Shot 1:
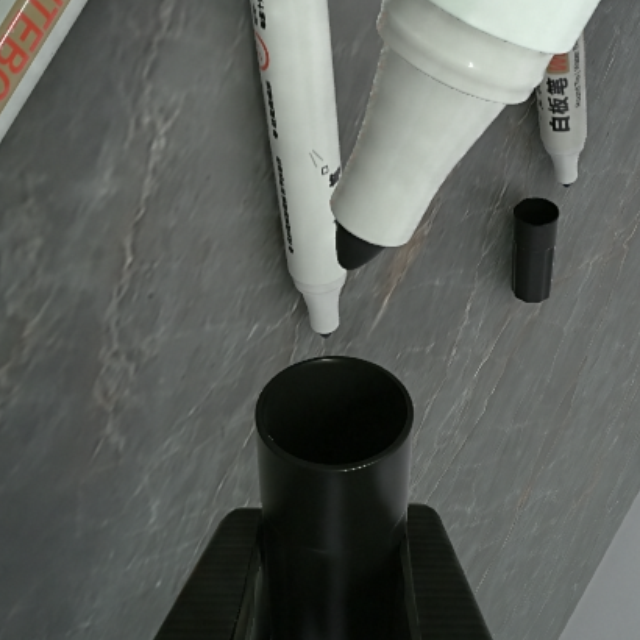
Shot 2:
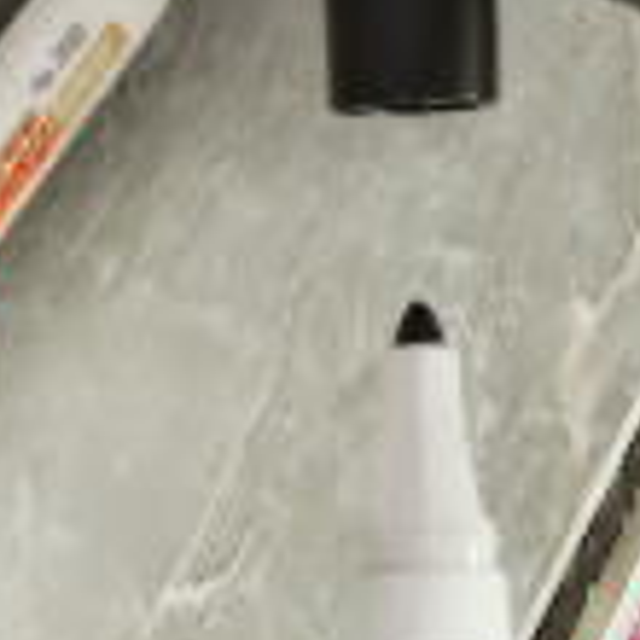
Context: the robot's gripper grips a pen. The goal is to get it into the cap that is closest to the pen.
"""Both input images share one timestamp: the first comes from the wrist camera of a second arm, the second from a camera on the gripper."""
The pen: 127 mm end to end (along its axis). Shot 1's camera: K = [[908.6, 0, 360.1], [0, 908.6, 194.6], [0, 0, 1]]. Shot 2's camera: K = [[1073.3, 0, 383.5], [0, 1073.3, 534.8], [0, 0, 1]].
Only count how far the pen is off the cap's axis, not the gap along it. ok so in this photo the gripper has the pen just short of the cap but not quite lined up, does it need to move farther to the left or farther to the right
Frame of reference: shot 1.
farther to the left

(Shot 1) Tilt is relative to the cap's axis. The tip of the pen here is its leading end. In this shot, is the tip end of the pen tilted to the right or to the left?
It's tilted to the left.

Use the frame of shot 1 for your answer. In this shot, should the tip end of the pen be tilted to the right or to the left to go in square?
It should be tilted to the right.
